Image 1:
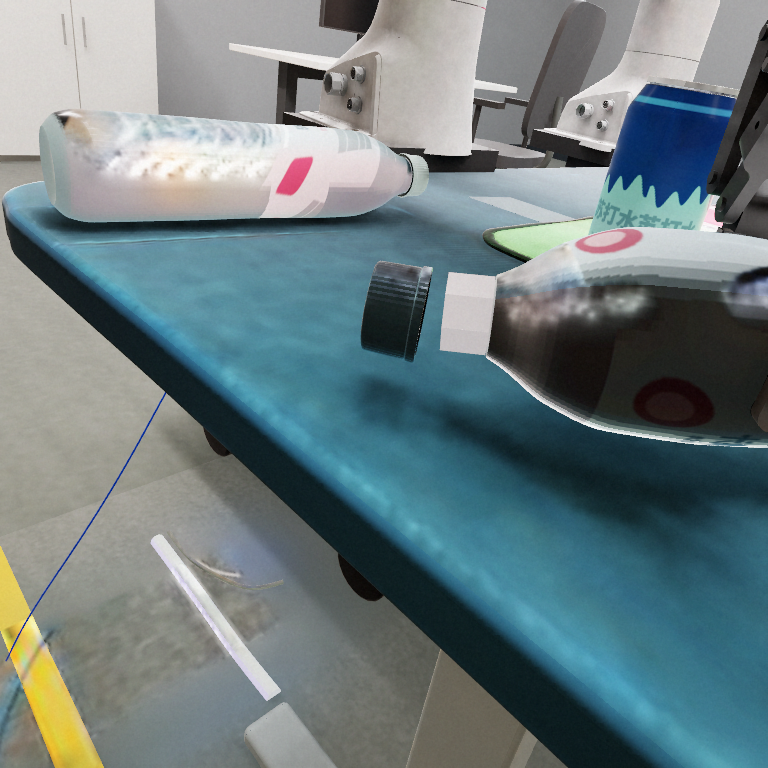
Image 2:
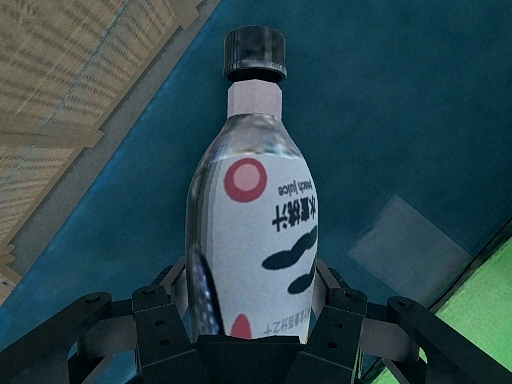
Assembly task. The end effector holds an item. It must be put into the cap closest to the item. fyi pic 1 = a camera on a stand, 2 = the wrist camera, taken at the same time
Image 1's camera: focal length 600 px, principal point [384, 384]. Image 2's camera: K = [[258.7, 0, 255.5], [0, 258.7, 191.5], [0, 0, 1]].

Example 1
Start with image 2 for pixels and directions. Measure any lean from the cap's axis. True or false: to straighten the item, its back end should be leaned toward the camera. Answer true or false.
false
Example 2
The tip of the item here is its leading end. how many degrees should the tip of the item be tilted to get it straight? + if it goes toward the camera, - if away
+5.4°
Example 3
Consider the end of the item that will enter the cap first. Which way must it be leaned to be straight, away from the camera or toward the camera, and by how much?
Toward the camera, 5.4°
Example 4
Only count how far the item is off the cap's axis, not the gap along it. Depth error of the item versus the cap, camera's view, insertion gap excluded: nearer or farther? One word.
nearer
